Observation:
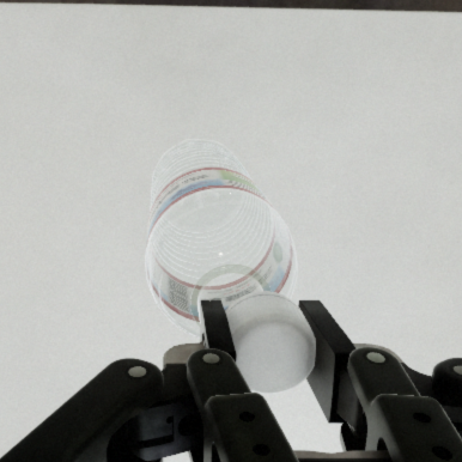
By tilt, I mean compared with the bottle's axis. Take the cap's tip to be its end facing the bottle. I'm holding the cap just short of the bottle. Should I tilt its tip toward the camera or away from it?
Toward the camera.
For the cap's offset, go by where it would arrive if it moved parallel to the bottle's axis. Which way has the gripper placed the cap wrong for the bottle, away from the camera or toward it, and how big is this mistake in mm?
Away from the camera, 2.5 mm.
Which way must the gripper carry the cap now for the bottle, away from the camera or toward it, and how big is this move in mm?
Toward the camera, 2.5 mm.
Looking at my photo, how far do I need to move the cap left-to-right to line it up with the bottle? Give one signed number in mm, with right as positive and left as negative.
-6.9 mm
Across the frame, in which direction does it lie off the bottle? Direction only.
right
